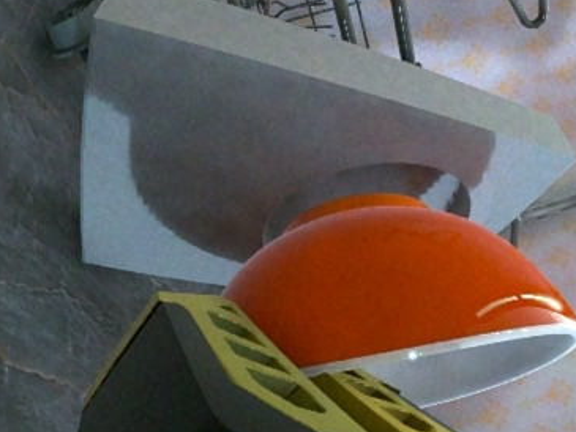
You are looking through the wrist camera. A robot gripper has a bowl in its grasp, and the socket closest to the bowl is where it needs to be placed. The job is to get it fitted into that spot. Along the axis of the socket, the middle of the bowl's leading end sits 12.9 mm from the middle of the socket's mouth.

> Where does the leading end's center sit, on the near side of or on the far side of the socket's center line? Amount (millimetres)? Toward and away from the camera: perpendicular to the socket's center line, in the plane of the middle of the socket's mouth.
near side, 21.4 mm
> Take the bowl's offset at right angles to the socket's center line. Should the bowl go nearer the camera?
No
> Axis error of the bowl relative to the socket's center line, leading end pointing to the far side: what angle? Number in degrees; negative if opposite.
-3
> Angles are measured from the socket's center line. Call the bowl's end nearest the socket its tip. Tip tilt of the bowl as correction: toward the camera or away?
As correction, the tip should be tilted 3° away from the camera.
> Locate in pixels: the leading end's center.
(359, 234)
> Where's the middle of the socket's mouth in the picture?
(369, 232)
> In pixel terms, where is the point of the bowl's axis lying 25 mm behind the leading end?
(371, 301)
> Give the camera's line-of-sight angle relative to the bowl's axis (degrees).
62 deg
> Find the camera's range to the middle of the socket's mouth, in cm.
18.3 cm
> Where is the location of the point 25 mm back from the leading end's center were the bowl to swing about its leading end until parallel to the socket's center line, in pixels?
(372, 299)
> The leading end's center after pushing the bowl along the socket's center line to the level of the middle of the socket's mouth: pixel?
(353, 205)
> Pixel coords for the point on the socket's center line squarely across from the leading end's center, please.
(375, 260)
